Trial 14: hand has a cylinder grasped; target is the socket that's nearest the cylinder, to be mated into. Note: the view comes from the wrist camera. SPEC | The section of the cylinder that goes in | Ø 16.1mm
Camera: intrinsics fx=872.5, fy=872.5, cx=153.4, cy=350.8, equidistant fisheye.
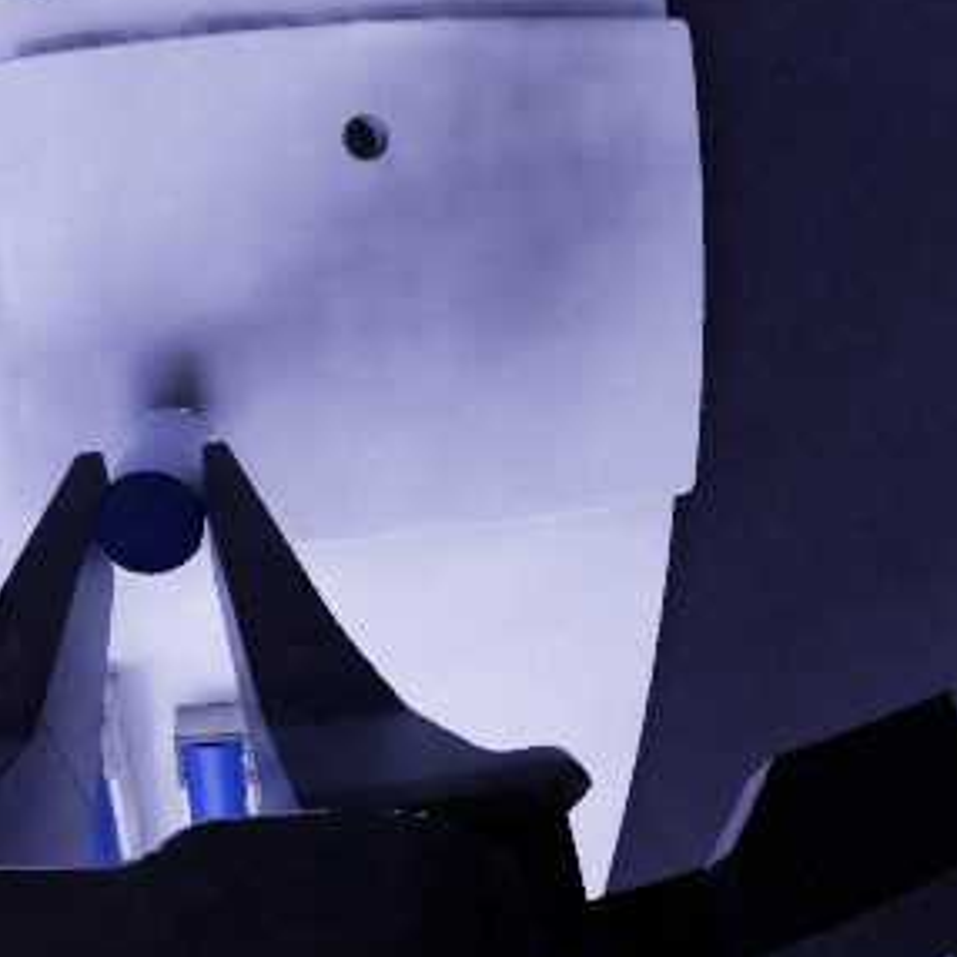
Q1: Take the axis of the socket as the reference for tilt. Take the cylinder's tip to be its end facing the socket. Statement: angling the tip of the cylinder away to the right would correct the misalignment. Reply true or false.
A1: false
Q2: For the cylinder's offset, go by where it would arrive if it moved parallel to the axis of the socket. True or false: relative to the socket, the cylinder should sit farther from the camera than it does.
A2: True
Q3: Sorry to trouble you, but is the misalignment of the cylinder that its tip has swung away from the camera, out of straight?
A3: Yes
